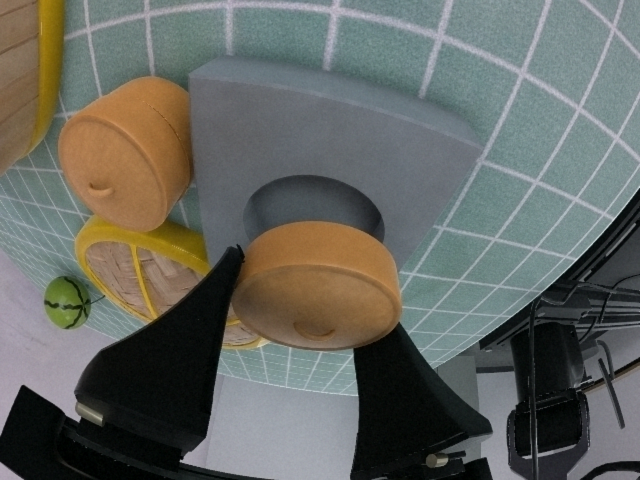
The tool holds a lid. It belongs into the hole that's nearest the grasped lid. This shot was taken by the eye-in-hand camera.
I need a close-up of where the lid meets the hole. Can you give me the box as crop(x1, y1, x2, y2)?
crop(190, 120, 450, 380)
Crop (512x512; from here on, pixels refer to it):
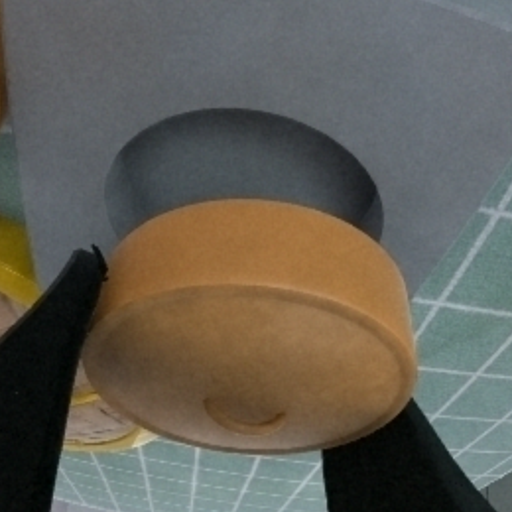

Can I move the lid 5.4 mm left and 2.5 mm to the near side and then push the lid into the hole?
No. Tilt the lid's tail end 2.3° left and 4.1° to the far side, pivoting on its leading end. Then make that move, and slide it straight in.

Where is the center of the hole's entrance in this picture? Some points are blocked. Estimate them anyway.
(240, 224)

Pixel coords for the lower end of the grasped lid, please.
(253, 314)

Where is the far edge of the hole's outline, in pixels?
(231, 302)

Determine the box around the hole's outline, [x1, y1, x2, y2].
[104, 107, 383, 304]

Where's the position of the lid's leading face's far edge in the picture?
(240, 388)

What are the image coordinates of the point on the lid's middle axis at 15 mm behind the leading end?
(248, 379)

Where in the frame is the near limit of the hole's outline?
(255, 109)

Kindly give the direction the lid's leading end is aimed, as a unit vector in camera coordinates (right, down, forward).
[0.06, -0.70, 0.71]

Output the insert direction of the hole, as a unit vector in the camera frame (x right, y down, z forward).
[0.11, -0.75, 0.66]

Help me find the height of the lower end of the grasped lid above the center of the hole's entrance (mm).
21.5

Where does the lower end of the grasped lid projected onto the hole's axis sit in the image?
(227, 304)

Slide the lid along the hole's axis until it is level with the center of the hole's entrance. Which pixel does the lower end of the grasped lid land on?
(263, 235)
